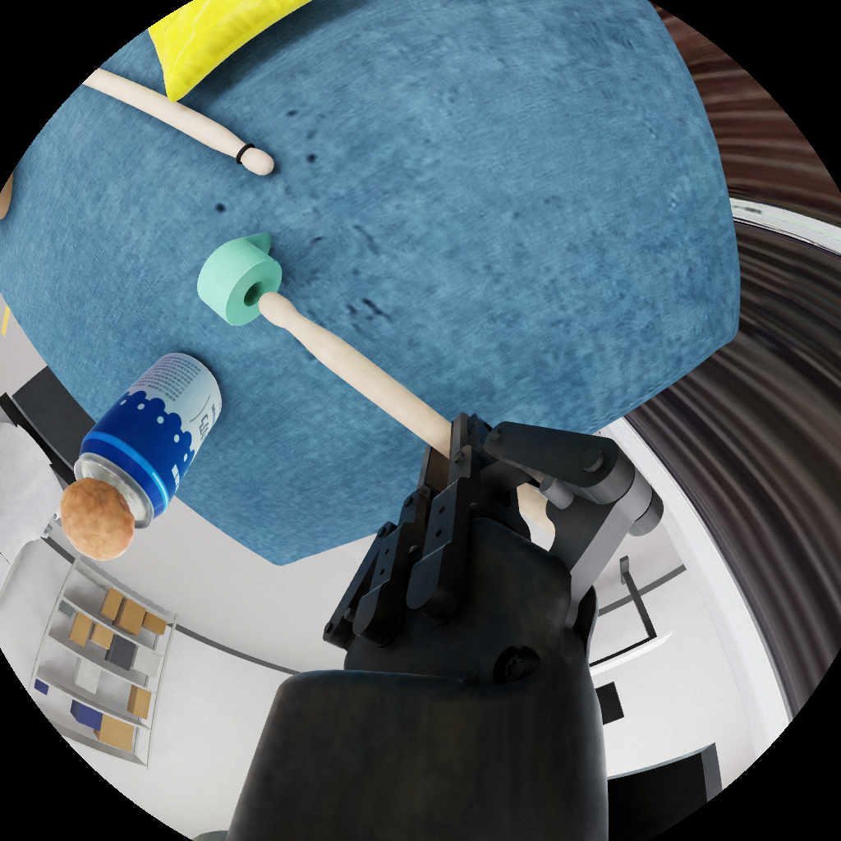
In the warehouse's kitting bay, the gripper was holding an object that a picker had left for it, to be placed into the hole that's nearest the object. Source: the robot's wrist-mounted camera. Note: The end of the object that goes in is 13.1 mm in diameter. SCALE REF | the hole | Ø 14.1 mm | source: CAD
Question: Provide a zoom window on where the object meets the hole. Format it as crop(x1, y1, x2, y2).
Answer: crop(200, 230, 350, 380)
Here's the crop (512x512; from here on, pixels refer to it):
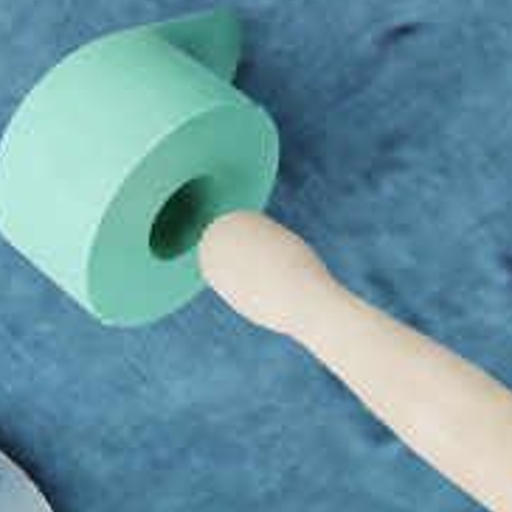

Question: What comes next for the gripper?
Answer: Tilt the object's rear end 8° to the near side, pivoting on its leading end. Shift the object 0.0007 m toward the bottom of the picture and 0.0015 m to the near side. Then push it straight in.
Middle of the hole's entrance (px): (186, 217)
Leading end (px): (210, 230)
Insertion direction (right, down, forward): [-0.79, -0.61, -0.06]
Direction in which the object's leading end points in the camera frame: [-0.78, -0.60, -0.20]
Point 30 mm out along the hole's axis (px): (334, 332)
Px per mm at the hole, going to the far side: 3.6
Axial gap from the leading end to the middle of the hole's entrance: 0.0037 m
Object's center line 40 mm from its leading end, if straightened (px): (416, 388)
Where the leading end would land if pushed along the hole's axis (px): (193, 217)
